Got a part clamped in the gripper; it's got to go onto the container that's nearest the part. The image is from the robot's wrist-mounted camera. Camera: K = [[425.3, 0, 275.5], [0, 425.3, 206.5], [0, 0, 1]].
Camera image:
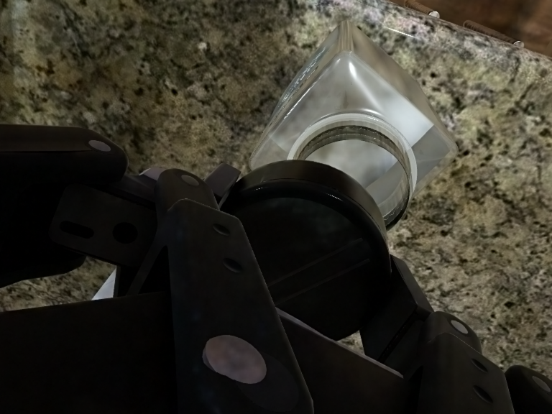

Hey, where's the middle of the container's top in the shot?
[349, 194]
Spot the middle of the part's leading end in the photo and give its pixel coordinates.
[298, 240]
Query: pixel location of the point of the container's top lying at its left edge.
[288, 190]
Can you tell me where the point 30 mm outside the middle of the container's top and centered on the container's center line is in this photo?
[350, 235]
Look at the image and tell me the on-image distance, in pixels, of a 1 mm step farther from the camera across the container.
2.2
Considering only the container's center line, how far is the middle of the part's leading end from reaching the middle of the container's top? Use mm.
38.1 mm
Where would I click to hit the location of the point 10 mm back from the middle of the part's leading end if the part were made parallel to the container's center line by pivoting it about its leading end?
[295, 258]
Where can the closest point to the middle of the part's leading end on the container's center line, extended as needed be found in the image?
[350, 249]
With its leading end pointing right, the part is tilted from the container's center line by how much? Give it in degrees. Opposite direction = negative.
1
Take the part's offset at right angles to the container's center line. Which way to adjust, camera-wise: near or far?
Far.
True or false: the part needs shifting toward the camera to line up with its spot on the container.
False
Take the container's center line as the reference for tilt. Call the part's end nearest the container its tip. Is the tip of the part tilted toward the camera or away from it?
away
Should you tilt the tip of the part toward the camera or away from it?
toward
